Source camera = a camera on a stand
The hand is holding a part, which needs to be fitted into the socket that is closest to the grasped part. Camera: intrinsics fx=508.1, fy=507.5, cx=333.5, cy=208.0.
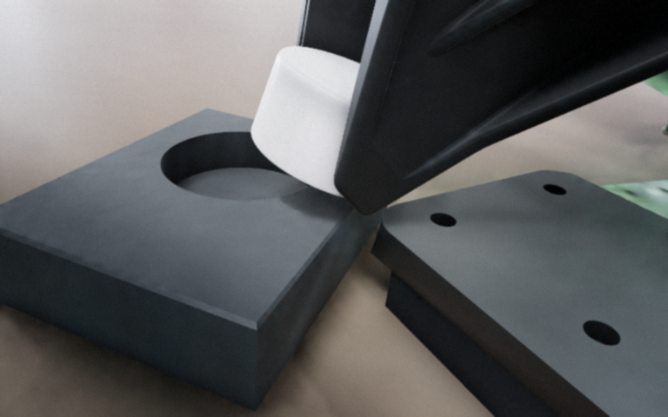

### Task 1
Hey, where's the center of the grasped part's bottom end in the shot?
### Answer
[328, 156]
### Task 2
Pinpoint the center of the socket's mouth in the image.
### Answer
[243, 161]
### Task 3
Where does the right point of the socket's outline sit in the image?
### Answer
[322, 165]
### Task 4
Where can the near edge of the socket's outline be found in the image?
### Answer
[235, 200]
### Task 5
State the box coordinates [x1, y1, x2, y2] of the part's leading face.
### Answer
[250, 118, 402, 202]
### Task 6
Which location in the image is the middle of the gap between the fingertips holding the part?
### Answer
[322, 155]
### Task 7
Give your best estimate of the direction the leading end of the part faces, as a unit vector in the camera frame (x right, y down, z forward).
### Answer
[-0.37, 0.82, 0.45]
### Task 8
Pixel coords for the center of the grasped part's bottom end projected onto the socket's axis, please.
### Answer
[243, 133]
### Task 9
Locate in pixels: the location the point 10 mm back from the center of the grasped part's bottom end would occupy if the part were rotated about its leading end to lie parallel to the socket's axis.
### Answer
[332, 117]
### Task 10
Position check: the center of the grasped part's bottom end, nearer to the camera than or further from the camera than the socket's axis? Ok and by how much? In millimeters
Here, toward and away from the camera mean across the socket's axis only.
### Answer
11 mm nearer
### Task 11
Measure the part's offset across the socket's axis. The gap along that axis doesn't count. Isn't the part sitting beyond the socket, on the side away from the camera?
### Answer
No
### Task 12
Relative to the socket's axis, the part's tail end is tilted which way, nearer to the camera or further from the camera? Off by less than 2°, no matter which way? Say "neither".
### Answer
neither
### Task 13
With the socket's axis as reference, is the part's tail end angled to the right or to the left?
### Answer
right
